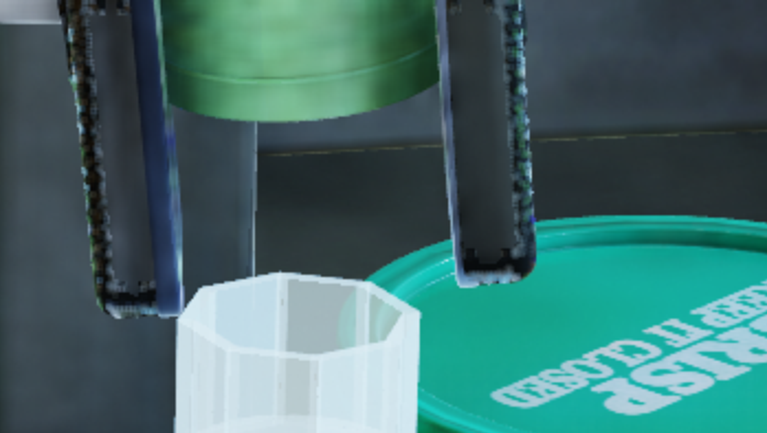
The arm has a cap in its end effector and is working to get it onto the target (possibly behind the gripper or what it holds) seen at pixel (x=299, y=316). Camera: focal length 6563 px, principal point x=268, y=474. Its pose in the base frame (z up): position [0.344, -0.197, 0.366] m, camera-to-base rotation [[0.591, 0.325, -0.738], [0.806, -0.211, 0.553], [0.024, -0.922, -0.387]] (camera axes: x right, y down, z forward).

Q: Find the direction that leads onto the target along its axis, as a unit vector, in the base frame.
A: [0.00, 0.00, -1.00]
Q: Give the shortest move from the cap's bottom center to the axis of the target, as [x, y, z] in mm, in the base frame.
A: [-2.9, 2.7, 0.0]
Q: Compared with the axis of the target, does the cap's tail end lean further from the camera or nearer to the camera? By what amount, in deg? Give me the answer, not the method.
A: 1 deg nearer
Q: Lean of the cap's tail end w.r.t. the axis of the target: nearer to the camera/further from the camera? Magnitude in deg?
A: 1 deg nearer
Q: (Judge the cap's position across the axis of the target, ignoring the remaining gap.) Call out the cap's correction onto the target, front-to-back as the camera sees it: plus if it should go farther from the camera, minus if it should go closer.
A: +4 mm
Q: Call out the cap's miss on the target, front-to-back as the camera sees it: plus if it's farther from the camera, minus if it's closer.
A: -4 mm
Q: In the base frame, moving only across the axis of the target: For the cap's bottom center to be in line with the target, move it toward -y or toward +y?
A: +y
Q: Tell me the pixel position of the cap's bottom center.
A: x=300, y=66
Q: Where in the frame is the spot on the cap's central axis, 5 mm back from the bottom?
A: x=296, y=10
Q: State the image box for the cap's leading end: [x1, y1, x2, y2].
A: [146, 12, 456, 122]
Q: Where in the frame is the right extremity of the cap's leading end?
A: x=456, y=56
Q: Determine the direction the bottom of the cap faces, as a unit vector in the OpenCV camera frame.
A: [0.07, 0.91, 0.40]
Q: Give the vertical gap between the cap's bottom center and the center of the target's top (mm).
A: 24
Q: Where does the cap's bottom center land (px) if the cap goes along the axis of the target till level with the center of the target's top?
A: x=293, y=332
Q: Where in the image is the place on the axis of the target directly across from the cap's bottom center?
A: x=306, y=51
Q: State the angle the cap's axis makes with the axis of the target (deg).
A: 6
